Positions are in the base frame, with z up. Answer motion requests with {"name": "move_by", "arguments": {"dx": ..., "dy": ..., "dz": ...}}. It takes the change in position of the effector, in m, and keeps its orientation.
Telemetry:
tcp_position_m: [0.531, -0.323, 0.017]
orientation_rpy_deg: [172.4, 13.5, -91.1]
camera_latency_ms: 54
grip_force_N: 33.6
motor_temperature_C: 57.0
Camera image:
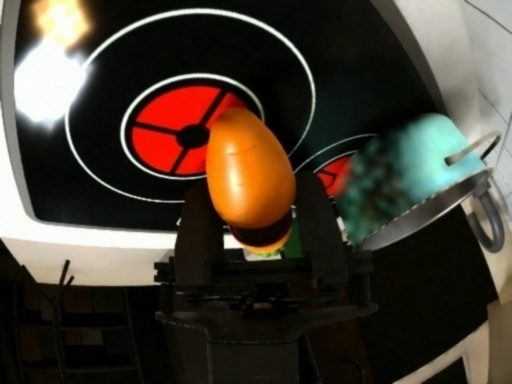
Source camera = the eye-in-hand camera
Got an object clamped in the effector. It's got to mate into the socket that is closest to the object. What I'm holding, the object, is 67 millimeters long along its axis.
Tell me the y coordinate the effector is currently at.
-0.323 m
